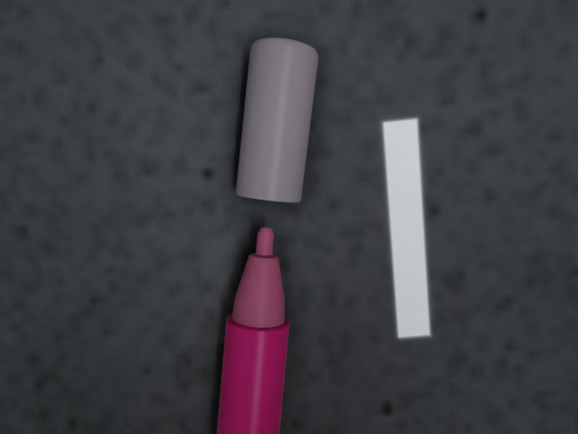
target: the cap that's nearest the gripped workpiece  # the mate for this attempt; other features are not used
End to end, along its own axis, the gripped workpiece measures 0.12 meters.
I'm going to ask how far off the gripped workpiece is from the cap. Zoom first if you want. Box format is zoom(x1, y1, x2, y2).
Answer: zoom(200, 180, 360, 340)
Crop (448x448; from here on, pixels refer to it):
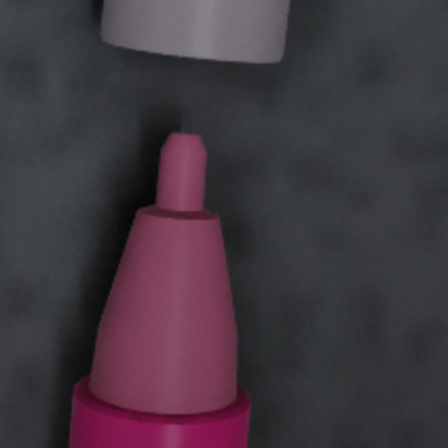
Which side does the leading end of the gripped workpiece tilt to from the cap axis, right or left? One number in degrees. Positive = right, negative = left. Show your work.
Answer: Leading end at [185, 134]
20 mm back along its center line: [165, 360]
If it were straight, that would be at [161, 353]
The difference has a component of 5.4 px right
At about 11.28 px/mm, that's 5.4 / 11.28 = 0.5 mm
Its back end leans asin(0.5 / 20) = 1° that way, so its leading end points left
Answer: -1
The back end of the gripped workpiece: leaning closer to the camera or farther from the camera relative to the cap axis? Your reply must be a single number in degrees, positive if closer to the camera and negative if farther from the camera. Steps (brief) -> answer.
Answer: Leading end at [185, 134]
20 mm back along its center line: [165, 360]
If it were straight, that would be at [161, 353]
The difference has a component of 7.7 px closer to the camera
At about 4.16 px/mm, that's 7.7 / 4.16 = 1.9 mm
Its back end leans asin(1.9 / 20) = 5° that way, so its leading end points farther from the camera
Answer: 5
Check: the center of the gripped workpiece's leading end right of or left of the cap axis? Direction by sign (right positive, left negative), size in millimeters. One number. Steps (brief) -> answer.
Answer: Leading end at [185, 134], cap at [191, 49]
Gap along the axis ≈ 7.2 mm
Pushed straight in, it lands at [194, 52]
Its miss has a component of 3.2 px right
Scale that way ≈ 11.44 px/mm
Offset = 3.2 / 11.44 = 0.3 mm
Answer: 0.3
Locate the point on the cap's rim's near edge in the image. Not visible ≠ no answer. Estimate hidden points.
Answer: [190, 56]
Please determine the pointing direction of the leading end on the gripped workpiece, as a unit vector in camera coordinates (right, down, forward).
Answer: [0.09, -1.00, -0.03]
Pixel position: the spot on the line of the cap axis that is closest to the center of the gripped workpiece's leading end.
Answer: [182, 129]
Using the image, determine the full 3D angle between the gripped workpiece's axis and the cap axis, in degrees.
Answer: 5
